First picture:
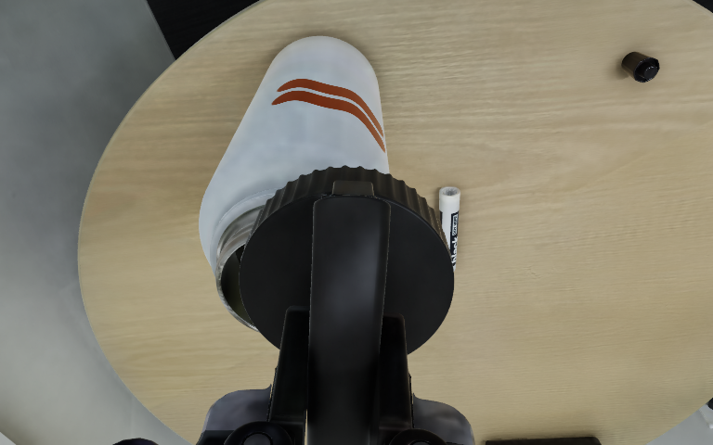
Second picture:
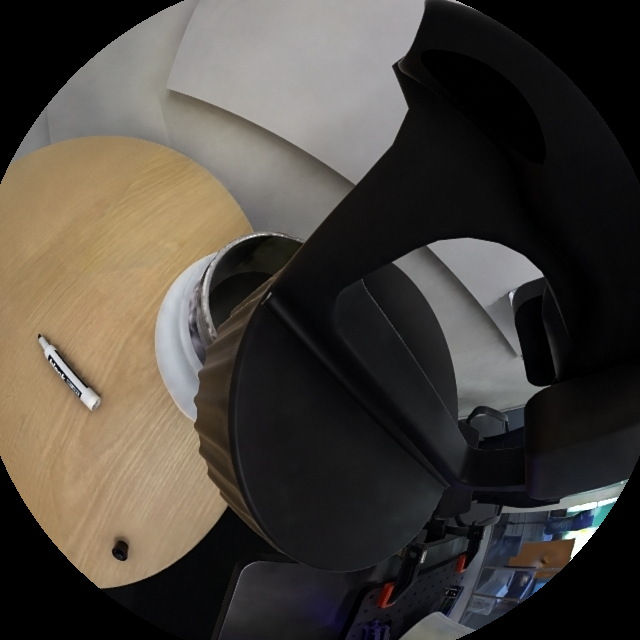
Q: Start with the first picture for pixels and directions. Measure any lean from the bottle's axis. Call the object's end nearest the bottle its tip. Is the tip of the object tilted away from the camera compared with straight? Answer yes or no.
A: yes
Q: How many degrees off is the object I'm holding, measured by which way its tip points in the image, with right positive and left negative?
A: 1.7°
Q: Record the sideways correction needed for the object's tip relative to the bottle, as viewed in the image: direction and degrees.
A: Left, 1.7°
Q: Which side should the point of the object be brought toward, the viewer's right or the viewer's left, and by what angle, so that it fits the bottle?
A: The viewer's left, 1.7°
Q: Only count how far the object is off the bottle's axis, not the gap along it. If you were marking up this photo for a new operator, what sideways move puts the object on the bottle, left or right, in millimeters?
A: Left, 20.7 mm
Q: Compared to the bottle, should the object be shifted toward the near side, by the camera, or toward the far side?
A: Toward the far side, 26.9 mm.
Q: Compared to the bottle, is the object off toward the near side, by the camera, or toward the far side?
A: Toward the near side, 26.9 mm.
